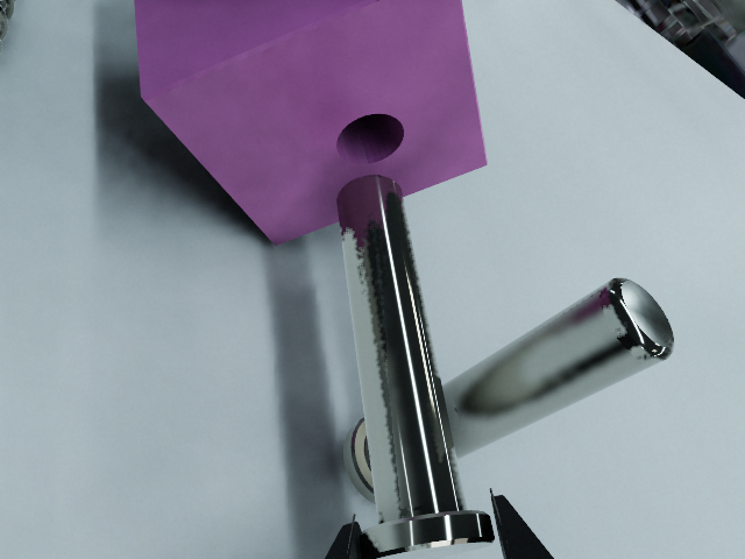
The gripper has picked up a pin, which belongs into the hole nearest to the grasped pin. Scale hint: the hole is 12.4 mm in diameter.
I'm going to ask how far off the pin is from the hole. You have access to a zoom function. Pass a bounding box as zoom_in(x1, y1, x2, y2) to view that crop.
zoom_in(80, 50, 530, 500)
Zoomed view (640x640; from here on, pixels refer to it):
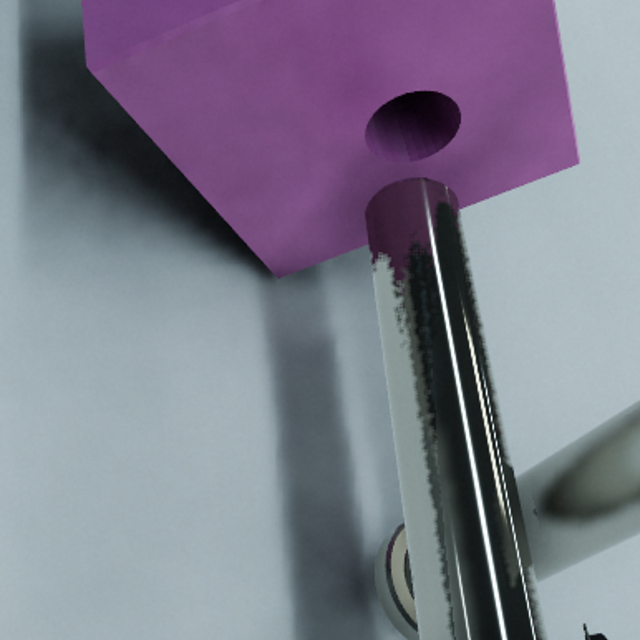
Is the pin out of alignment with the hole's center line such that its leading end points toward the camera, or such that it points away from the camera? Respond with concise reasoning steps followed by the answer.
If it were straight, the pin would be seen about 53° from end-on
It's seen about 51° from end-on
Its tail end leans 53 - 51 = 2° toward the camera, so its leading end points away from the camera
Answer: Away
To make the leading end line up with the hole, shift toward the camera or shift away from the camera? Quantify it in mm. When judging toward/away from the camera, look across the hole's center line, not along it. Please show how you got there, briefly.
Leading end at [410, 204], hole at [413, 128]
Gap along the axis ≈ 8.1 mm
Pushed straight in, it lands at [396, 155]
Its miss has a component of 20.6 px away from the camera
Scale that way ≈ 5.26 px/mm
Offset = 20.6 / 5.26 = 3.9 mm
Answer: Toward, 3.9 mm
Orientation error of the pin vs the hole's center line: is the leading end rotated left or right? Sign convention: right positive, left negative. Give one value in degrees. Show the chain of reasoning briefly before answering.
Leading end at [410, 204]
50 mm back along its center line: [480, 618]
If it were straight, that would be at [535, 609]
The difference has a component of 54.7 px left
At about 10.56 px/mm, that's 54.7 / 10.56 = 5.2 mm
Its tail end leans asin(5.2 / 50) = 6° that way, so its leading end points right
Answer: 6
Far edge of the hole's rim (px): [422, 159]
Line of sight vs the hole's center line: 49°
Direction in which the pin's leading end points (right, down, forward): [-0.13, -0.85, 0.51]
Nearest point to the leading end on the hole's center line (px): [429, 177]
